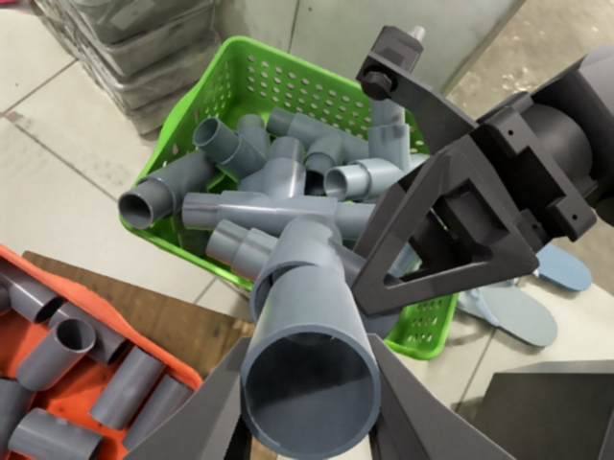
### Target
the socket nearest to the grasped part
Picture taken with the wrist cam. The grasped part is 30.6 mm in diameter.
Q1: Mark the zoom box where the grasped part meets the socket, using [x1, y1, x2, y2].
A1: [170, 110, 520, 460]
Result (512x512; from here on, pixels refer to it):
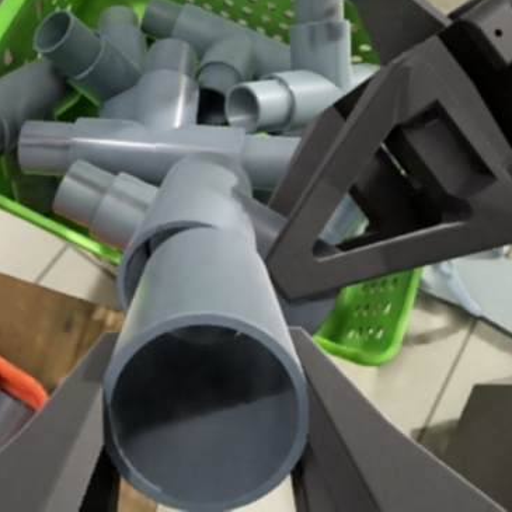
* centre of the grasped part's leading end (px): [205, 290]
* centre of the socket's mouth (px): [186, 287]
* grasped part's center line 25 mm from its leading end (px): [204, 330]
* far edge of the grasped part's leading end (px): [194, 351]
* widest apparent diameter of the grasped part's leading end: 129 px
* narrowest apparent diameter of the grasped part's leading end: 124 px
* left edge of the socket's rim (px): [125, 275]
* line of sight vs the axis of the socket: 24°
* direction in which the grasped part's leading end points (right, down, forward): [0.01, -0.12, 0.99]
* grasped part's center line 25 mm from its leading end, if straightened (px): [197, 343]
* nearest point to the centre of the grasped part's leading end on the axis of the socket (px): [181, 311]
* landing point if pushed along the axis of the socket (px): [208, 267]
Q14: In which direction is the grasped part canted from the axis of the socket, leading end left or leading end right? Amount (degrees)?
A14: 2° left
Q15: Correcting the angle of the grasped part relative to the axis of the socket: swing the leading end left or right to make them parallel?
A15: right
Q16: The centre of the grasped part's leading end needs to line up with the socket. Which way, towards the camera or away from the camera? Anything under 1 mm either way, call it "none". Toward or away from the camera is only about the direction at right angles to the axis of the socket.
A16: away
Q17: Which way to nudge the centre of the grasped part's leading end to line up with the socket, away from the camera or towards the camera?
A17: away
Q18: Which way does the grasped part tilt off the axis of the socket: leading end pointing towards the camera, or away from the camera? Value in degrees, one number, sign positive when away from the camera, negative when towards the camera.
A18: 7
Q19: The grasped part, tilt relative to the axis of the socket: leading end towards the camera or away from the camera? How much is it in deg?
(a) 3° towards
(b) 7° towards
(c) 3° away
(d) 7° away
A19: d
